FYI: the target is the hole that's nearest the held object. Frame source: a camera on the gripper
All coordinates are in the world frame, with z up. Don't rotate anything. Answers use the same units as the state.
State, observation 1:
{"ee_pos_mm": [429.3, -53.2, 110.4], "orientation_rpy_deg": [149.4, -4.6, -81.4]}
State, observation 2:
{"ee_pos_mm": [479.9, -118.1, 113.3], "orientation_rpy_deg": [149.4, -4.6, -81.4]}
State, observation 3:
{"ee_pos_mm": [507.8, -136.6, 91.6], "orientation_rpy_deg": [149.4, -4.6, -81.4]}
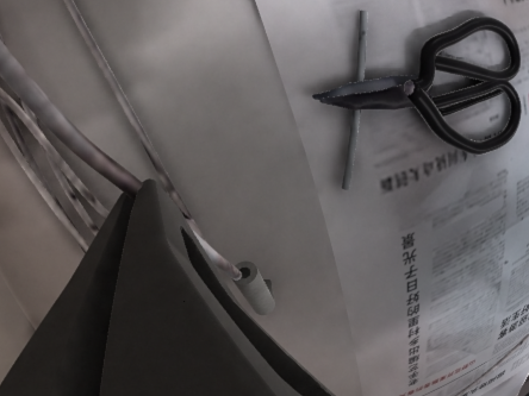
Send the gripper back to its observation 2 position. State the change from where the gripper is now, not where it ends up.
[-27.9, 18.5, 21.7]

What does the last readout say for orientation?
[149.4, -4.6, -81.4]
